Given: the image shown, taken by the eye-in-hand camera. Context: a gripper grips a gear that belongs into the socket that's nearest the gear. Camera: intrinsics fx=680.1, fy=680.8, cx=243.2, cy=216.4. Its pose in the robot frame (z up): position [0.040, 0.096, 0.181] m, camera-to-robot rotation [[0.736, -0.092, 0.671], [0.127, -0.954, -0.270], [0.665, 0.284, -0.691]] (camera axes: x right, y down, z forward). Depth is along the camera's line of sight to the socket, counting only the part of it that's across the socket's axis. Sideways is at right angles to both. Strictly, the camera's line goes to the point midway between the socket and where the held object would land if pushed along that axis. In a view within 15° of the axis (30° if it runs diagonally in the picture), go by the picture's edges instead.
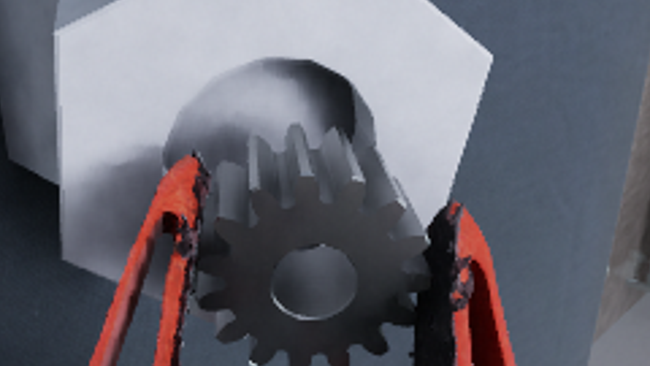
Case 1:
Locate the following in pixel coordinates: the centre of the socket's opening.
(271, 162)
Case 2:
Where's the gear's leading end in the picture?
(301, 218)
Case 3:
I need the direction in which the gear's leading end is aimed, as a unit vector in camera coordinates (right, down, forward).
[-0.01, -0.45, 0.89]
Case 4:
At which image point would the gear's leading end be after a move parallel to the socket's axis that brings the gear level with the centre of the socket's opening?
(296, 206)
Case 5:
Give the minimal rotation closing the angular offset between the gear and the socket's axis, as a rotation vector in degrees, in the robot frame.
[3, 11, 5]
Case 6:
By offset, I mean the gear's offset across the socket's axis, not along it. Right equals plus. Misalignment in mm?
0.9 mm
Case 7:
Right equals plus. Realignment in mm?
-0.9 mm
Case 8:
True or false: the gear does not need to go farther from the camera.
True
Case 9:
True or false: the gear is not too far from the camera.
False
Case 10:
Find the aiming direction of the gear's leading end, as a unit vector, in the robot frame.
[0.64, 0.19, -0.75]
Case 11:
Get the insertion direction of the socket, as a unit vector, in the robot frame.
[0.47, 0.28, -0.84]
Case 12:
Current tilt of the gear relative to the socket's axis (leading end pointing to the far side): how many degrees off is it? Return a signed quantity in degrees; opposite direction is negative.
10.5
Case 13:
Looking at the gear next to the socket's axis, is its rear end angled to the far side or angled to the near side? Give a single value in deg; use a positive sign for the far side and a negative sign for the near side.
-10.5
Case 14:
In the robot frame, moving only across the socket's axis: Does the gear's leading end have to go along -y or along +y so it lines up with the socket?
+y
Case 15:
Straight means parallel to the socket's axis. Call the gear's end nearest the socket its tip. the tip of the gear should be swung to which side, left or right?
left
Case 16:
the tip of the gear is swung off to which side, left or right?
right
